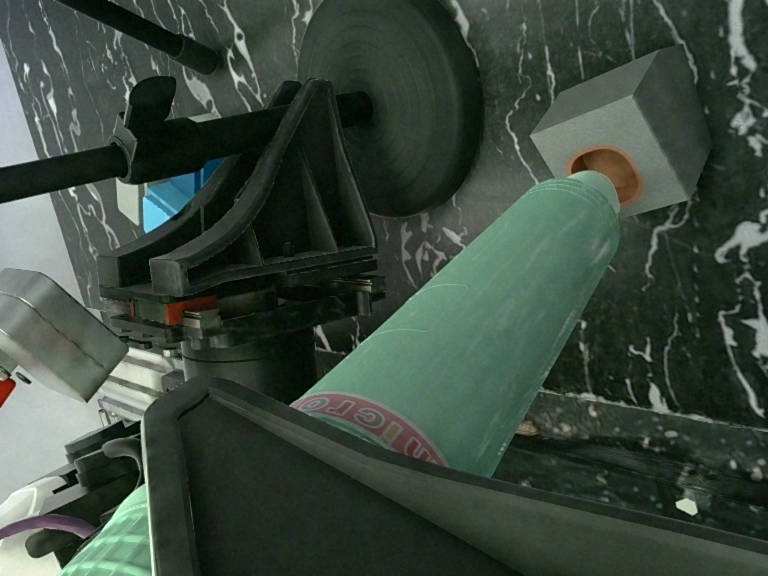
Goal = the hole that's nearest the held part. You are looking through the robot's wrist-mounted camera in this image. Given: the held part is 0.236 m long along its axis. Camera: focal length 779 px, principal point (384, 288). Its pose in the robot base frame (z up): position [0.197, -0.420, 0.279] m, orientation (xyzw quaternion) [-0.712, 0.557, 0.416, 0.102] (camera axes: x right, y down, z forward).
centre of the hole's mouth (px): (604, 178)
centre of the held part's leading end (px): (592, 195)
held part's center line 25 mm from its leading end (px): (574, 218)
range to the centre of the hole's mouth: 28.4 cm
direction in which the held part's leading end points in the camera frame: [0.44, -0.38, 0.81]
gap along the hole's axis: 13.6 mm
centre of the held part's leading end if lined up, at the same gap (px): (592, 199)
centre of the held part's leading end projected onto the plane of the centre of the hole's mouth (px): (604, 173)
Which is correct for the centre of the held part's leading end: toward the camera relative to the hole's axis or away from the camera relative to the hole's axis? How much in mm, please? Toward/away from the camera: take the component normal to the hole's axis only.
1.8 mm toward
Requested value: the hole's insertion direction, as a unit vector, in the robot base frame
[0.27, 0.26, -0.92]
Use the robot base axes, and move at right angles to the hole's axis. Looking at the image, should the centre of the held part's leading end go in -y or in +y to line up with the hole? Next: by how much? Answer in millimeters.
0.1 mm +y
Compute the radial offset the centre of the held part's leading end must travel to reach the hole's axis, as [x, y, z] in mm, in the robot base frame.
[-1.9, 0.1, -0.5]
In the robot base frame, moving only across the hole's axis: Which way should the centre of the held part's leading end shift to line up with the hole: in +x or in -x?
-x
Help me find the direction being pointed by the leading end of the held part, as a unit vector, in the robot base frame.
[-0.04, 0.32, -0.95]
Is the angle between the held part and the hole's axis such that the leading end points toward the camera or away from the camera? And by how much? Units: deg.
18° away
